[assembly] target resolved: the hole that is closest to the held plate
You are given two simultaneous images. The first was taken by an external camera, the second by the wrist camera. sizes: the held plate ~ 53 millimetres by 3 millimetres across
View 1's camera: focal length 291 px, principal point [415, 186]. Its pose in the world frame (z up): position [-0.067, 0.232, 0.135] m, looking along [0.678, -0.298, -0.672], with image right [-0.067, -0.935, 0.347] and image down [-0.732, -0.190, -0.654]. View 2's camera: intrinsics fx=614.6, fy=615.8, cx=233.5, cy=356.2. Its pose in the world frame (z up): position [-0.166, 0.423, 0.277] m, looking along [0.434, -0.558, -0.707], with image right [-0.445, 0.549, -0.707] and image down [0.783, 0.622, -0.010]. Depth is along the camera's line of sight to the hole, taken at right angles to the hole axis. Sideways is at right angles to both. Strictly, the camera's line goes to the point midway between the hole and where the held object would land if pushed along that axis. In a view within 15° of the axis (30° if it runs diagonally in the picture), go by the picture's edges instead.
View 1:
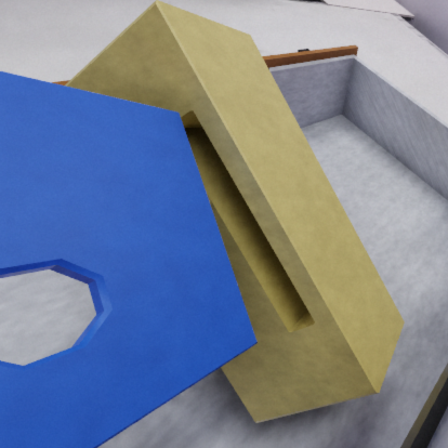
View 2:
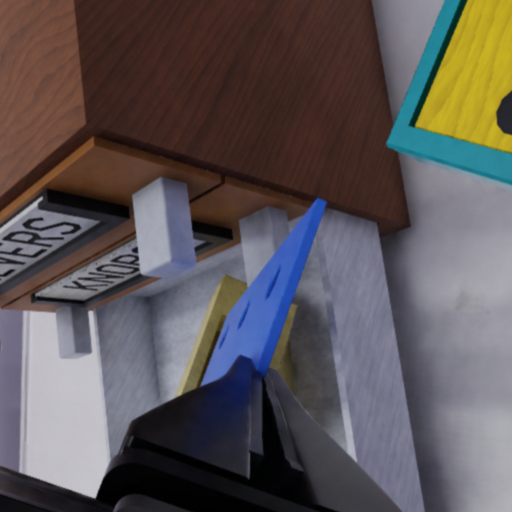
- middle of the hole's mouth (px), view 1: [243, 228]
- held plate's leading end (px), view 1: [212, 224]
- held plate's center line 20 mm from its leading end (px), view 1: [84, 241]
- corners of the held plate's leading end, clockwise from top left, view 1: [170, 117], [179, 111], [258, 342], [247, 346]
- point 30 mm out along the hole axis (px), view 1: [86, 300]
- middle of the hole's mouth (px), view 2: [213, 365]
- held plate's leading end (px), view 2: [211, 364]
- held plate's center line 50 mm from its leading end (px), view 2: [230, 345]
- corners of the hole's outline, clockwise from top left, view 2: [222, 313], [237, 320], [203, 422], [186, 415]
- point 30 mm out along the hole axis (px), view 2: [230, 343]
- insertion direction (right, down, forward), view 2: [-0.29, 0.36, 0.89]
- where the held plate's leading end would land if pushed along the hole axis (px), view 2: [207, 370]
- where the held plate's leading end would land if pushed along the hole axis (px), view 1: [242, 212]
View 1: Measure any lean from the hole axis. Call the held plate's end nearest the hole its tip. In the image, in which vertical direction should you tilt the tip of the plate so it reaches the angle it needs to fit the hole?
Up
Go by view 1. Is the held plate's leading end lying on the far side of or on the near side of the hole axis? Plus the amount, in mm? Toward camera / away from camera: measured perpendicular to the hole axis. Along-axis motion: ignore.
near side, 1.8 mm
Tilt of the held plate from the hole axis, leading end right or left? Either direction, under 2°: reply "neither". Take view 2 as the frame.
right
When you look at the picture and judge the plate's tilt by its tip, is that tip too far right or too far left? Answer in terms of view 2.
The tip is too far right.
